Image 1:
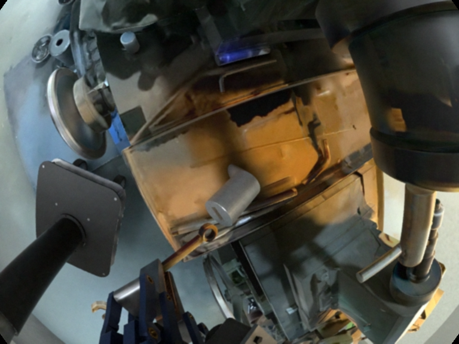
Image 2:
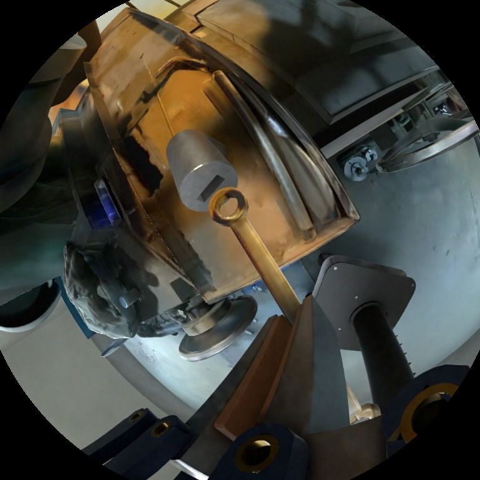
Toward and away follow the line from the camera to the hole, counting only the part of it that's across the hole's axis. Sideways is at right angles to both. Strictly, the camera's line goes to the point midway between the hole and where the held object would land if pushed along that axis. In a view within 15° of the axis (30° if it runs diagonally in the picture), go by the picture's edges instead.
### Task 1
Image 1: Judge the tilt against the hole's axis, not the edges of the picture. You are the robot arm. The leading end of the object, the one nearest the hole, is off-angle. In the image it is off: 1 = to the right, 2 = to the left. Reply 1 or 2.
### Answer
1
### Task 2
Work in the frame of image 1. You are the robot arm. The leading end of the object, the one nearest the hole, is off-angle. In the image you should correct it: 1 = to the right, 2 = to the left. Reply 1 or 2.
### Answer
2
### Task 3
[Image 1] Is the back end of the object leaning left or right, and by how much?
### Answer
Left, 8°
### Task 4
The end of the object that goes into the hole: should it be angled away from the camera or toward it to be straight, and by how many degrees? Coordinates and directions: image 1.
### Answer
Away from the camera, 8°
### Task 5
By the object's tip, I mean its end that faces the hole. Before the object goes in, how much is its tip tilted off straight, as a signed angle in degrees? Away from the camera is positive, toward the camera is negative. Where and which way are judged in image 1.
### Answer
-8°
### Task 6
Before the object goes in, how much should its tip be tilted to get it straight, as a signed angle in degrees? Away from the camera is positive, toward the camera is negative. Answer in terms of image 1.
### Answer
+8°
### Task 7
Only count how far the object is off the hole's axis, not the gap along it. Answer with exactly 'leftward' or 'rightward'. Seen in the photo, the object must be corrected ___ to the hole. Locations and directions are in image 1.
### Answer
leftward
